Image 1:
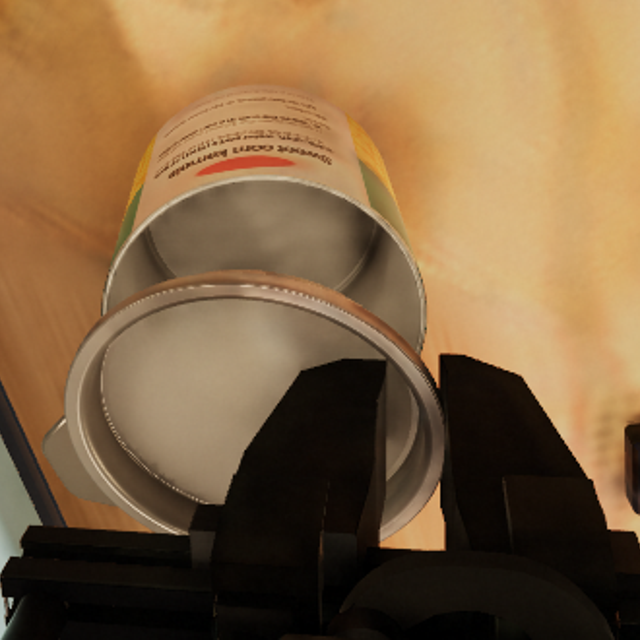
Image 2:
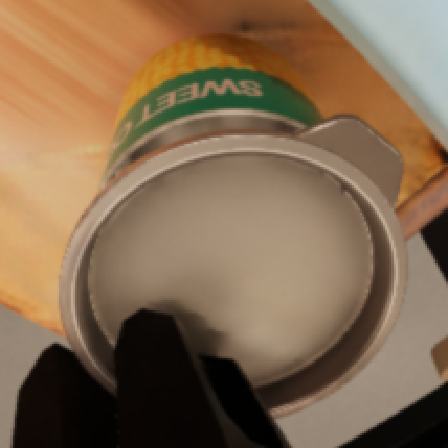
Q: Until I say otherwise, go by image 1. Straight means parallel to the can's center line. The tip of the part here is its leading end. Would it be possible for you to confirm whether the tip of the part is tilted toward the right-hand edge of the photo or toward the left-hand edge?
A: It is tilted toward the right-hand edge.

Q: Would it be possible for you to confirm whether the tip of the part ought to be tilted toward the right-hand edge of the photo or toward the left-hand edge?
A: It ought to be tilted toward the left-hand edge.

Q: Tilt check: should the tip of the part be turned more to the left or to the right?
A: left

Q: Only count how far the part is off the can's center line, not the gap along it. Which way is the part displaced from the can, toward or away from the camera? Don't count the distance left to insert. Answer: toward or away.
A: away

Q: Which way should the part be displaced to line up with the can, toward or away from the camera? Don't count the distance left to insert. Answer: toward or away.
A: toward

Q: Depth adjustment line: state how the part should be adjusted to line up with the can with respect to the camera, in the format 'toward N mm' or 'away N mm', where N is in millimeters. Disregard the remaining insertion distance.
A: toward 3 mm

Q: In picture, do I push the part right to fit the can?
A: Yes

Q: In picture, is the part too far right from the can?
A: No

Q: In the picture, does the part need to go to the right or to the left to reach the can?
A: It needs to go to the right.

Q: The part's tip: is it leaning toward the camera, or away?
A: toward
